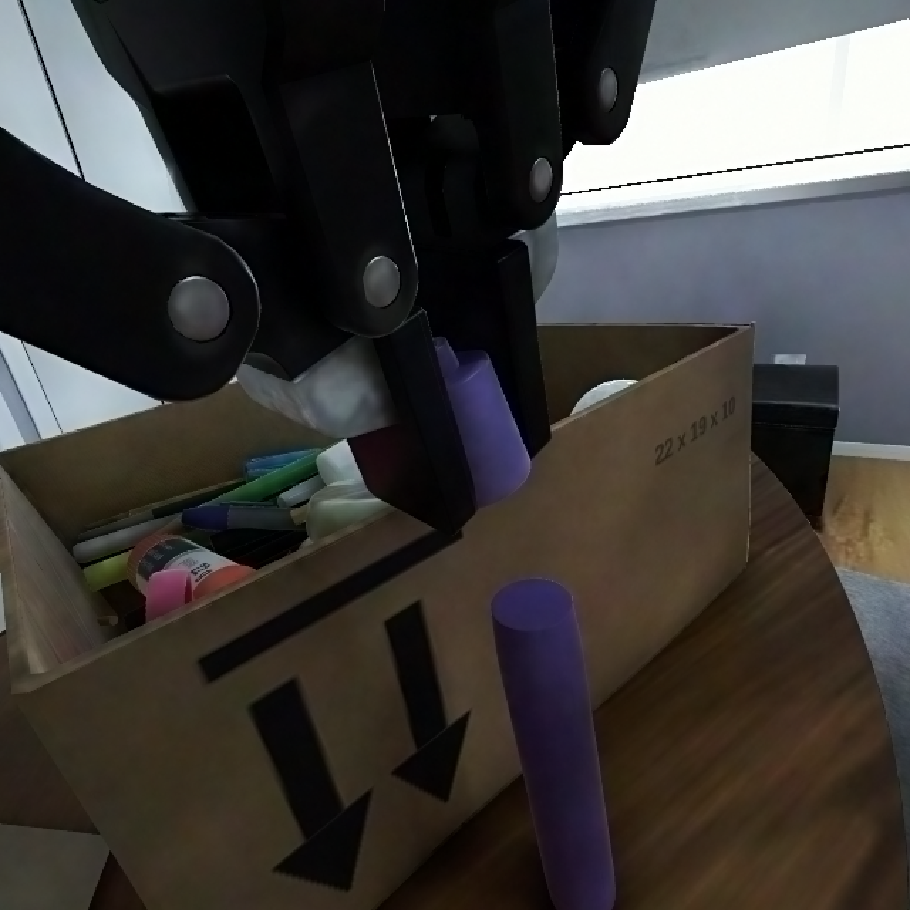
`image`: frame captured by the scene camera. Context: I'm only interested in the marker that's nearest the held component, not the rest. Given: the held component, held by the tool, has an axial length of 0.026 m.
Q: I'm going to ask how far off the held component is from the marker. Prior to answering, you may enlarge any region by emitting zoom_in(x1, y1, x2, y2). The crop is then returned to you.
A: zoom_in(370, 340, 740, 710)
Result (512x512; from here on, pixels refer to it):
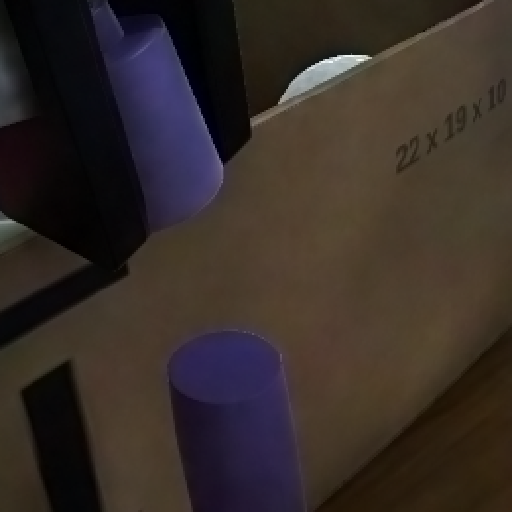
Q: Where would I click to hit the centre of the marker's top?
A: (223, 363)
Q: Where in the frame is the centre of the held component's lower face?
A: (165, 196)
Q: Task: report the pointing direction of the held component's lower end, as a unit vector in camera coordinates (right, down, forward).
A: [0.43, 0.80, 0.42]
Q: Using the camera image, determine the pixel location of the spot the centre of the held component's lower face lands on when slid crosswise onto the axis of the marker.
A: (196, 191)
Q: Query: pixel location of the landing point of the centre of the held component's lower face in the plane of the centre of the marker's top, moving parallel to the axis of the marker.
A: (195, 367)
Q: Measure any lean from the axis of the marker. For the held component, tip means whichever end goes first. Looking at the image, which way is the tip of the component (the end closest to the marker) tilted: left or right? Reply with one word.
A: right
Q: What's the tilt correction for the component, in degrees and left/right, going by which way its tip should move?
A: 15° left
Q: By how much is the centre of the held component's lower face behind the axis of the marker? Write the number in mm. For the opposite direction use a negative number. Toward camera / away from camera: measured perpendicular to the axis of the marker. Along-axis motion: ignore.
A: 0.0
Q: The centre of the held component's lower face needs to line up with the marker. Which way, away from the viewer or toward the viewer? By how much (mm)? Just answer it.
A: 0.0 mm
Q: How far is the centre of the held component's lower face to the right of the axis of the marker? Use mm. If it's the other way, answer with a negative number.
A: -3.9
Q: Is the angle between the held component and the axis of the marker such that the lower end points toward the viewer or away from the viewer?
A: away
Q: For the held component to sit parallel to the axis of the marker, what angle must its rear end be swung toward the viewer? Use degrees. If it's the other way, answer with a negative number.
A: -5
